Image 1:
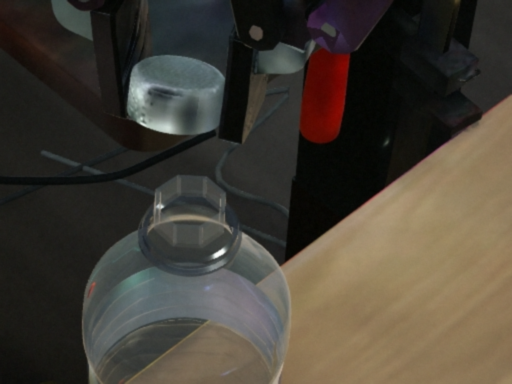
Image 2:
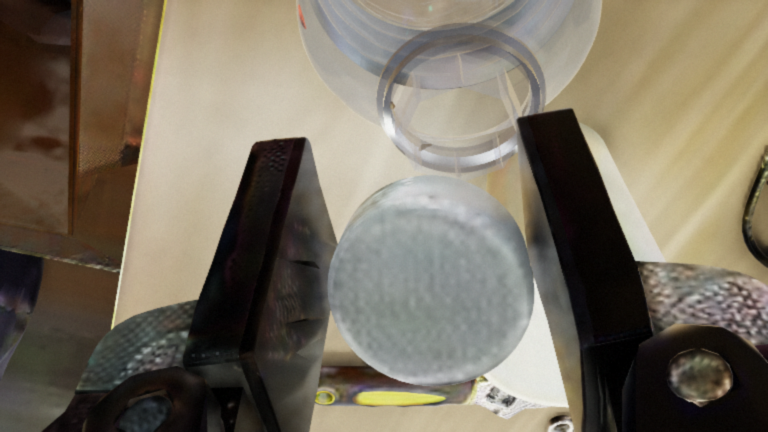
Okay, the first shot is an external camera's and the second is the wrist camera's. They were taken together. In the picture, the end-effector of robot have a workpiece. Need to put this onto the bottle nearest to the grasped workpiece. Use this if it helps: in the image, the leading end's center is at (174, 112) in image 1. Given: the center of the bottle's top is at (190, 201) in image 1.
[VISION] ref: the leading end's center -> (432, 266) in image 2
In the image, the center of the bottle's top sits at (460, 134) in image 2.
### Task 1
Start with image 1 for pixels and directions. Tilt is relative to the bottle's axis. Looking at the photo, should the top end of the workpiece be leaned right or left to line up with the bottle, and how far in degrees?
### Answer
Left, 7°
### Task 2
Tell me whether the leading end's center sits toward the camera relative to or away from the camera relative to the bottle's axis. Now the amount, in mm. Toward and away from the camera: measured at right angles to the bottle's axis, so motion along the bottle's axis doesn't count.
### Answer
Away, 4.0 mm
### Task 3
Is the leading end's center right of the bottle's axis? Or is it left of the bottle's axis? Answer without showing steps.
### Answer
Left
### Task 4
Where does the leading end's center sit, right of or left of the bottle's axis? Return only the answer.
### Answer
Left
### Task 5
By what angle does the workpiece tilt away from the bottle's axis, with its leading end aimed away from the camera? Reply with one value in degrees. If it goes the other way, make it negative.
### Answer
-21
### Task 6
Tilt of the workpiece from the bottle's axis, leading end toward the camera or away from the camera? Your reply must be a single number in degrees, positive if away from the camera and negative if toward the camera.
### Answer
-21
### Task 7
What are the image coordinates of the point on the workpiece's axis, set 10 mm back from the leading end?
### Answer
(178, 78)
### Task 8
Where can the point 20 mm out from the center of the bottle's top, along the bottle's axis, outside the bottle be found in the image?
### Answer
(190, 153)
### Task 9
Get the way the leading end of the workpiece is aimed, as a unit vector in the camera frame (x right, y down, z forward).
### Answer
[-0.14, 0.88, 0.46]
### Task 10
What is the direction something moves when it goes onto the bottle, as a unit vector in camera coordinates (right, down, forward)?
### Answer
[-0.04, 0.66, 0.75]
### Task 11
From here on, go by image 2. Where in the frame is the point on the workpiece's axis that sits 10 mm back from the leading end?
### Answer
(431, 300)
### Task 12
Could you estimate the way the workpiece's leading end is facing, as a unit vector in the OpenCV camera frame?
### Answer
[0.07, -0.37, 0.93]
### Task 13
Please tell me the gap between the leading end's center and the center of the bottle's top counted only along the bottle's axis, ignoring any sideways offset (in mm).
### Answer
31.5 mm
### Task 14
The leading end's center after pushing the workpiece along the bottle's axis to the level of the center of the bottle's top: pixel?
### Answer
(425, 127)
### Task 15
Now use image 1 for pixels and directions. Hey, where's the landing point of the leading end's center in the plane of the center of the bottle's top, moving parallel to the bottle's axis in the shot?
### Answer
(174, 191)
